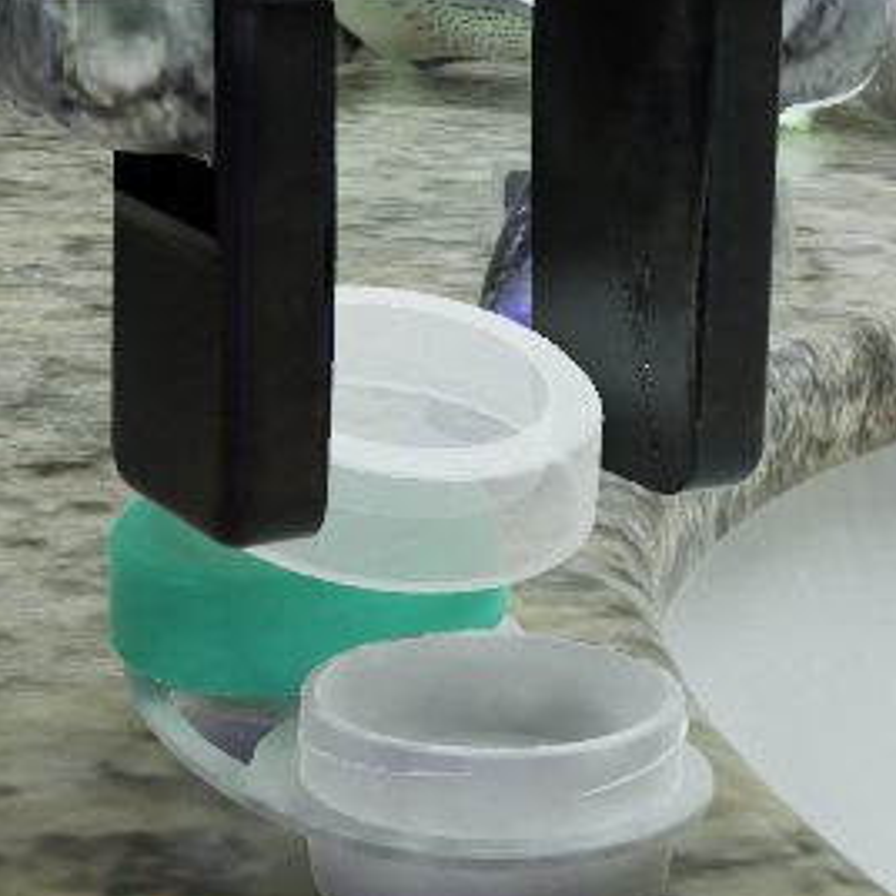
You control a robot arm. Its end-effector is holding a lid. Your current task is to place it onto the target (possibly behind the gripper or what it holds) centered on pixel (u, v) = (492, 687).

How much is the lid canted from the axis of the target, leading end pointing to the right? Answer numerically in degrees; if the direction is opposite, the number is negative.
-8

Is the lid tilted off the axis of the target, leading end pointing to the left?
Yes

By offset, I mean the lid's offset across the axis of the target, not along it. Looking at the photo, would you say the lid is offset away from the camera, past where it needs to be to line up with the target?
Yes

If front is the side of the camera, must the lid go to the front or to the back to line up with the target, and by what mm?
To the front, 12 mm.

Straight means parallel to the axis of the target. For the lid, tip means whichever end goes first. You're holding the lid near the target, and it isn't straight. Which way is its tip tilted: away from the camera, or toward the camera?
away

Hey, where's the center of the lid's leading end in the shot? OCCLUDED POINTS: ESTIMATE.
(380, 480)

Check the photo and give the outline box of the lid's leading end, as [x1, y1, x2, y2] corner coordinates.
[163, 378, 593, 594]

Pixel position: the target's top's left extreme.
(298, 686)

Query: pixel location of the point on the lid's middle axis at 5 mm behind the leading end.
(390, 420)

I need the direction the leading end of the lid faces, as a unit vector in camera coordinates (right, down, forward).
[-0.16, 0.91, 0.38]

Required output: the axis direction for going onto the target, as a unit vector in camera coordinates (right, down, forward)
[-0.02, 0.99, 0.16]

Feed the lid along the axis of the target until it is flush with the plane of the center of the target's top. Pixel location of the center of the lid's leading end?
(379, 634)

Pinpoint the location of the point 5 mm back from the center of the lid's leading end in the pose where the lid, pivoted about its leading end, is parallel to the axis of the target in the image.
(381, 414)

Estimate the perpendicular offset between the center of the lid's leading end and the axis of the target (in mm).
14 mm

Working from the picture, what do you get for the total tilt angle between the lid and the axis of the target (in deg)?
16 deg
